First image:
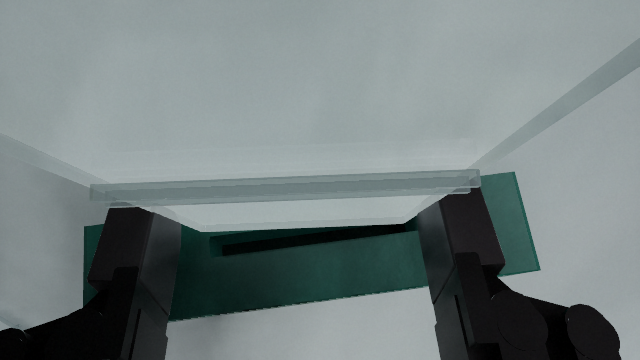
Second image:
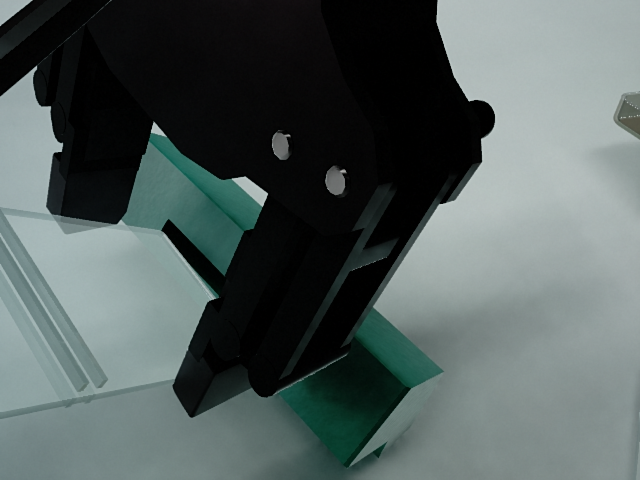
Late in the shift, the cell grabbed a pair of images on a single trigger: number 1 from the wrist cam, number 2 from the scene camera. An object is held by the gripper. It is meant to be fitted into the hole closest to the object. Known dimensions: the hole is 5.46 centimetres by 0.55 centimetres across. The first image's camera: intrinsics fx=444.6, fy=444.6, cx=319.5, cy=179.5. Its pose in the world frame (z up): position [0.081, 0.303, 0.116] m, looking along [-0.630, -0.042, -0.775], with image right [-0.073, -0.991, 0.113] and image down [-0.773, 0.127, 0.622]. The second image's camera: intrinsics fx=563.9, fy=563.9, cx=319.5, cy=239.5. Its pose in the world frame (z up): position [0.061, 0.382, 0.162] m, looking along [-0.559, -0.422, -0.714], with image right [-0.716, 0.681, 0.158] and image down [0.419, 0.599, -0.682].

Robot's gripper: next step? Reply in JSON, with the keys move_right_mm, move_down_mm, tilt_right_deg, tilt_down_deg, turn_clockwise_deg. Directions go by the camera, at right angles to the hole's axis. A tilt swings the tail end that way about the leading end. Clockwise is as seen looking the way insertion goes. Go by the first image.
{"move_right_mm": 2.9, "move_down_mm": 1.5, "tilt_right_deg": 0, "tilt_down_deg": -4, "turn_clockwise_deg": -5}
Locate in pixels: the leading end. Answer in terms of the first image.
(302, 224)
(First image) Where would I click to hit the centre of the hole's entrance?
(314, 233)
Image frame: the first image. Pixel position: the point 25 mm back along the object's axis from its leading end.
(297, 209)
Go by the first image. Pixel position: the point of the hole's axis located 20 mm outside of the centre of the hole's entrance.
(313, 218)
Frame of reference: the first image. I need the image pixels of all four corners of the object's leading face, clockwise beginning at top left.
(201, 225), (403, 216), (404, 224), (201, 232)
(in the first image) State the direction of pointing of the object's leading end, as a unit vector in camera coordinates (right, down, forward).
[0.00, 0.22, 0.98]
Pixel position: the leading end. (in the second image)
(209, 294)
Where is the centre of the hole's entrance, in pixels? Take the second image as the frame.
(218, 282)
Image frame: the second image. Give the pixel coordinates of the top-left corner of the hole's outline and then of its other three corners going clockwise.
(168, 218), (286, 340), (275, 355), (159, 232)
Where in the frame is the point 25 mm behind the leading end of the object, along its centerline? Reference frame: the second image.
(143, 294)
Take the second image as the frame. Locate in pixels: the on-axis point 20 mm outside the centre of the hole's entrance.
(166, 283)
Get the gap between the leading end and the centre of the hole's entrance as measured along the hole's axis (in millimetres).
5
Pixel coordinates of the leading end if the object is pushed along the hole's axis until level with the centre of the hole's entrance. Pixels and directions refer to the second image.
(220, 293)
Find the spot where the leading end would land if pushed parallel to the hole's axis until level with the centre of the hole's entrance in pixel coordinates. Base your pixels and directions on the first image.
(303, 227)
